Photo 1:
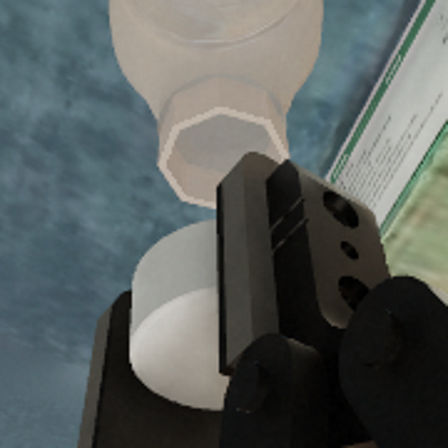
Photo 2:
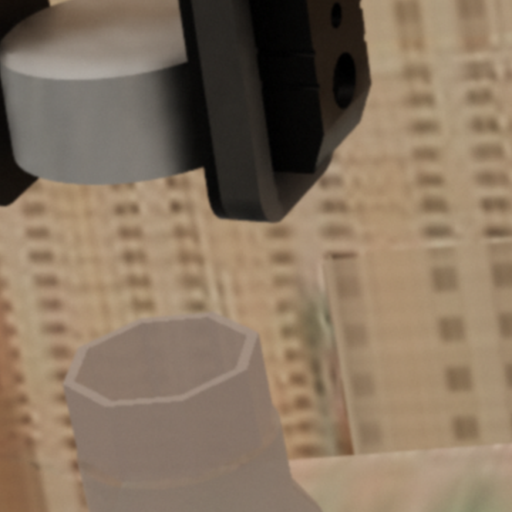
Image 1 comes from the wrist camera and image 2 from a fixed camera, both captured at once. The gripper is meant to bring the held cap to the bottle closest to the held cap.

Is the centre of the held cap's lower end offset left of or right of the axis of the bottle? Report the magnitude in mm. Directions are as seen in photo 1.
left, 0.4 mm
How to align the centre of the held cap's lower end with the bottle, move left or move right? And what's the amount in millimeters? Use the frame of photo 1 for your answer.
right, 0.4 mm
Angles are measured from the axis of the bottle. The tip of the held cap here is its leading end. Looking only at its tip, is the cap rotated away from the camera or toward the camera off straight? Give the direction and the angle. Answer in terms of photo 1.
Toward the camera, 3.1°
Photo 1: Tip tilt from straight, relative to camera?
3.1° toward the camera.
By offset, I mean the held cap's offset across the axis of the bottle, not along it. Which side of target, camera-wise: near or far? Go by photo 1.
Far.
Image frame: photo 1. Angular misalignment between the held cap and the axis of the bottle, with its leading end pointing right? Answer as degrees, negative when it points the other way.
-1.3
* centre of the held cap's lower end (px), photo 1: [228, 285]
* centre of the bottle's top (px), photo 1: [224, 161]
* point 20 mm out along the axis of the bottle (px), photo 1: [227, 231]
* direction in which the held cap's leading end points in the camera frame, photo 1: [-0.12, -0.65, 0.75]
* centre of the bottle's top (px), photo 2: [160, 358]
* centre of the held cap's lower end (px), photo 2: [138, 135]
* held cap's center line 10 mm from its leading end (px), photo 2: [127, 56]
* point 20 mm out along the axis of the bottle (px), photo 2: [130, 213]
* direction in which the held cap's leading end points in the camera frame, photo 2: [0.16, 0.90, 0.41]
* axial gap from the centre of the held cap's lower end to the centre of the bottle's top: 29.8 mm
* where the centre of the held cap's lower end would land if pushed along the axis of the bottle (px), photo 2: [183, 354]
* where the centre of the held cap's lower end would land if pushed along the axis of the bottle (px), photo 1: [222, 173]
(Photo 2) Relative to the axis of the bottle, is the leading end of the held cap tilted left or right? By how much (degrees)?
left, 2.9 degrees
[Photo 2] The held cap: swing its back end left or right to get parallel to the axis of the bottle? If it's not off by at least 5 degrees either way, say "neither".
neither
